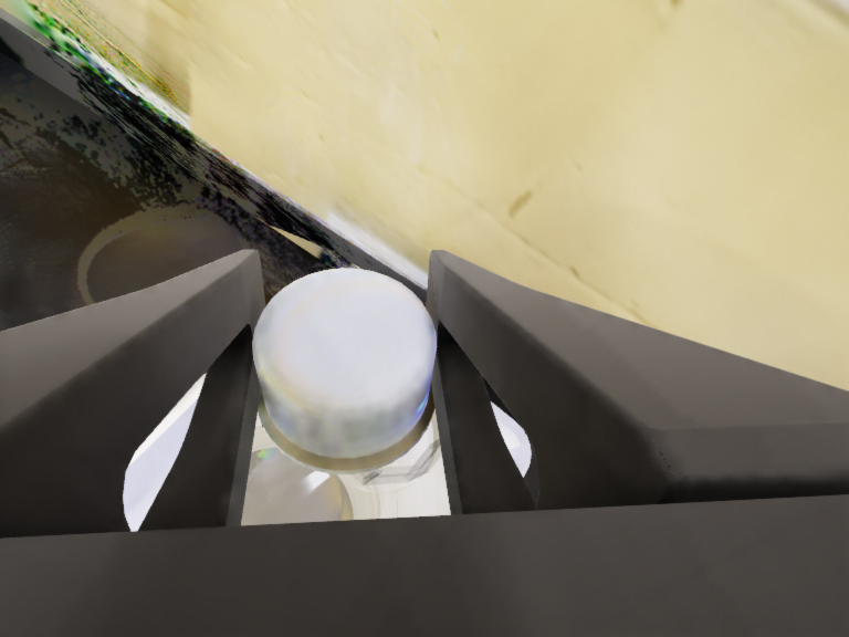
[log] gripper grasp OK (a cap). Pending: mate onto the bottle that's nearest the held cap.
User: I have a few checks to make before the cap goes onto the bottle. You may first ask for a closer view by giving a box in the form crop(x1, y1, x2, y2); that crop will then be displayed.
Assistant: crop(190, 240, 560, 610)
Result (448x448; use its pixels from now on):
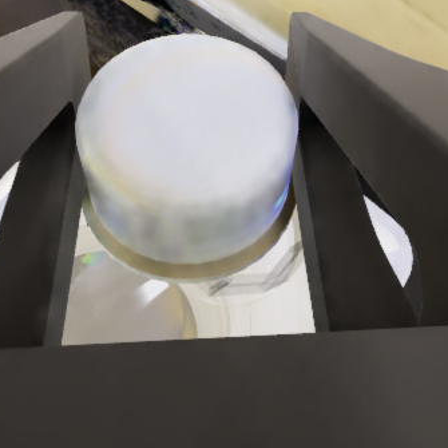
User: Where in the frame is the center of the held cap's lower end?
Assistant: (191, 182)
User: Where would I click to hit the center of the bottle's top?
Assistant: (252, 208)
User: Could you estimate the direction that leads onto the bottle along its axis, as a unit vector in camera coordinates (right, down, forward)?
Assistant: [-0.30, 0.39, 0.87]
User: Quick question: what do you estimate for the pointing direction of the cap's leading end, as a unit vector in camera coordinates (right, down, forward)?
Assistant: [-0.08, 0.63, 0.77]
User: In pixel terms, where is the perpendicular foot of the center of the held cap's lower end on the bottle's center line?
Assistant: (263, 198)
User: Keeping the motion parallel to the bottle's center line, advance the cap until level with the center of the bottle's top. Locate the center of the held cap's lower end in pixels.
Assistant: (183, 193)
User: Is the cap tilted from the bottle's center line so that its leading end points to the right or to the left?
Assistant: Right
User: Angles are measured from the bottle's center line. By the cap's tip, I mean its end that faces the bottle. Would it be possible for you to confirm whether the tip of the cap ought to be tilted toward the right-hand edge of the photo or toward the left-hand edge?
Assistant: It ought to be tilted toward the left-hand edge.
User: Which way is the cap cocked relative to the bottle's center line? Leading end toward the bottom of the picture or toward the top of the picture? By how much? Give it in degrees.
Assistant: Down, 15°
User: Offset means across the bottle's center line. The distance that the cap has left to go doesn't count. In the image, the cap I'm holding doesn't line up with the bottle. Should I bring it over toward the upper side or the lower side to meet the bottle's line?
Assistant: lower
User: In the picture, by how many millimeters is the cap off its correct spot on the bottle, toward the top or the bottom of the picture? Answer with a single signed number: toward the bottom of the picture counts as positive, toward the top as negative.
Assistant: -2 mm
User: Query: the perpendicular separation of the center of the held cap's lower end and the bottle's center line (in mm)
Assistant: 12 mm
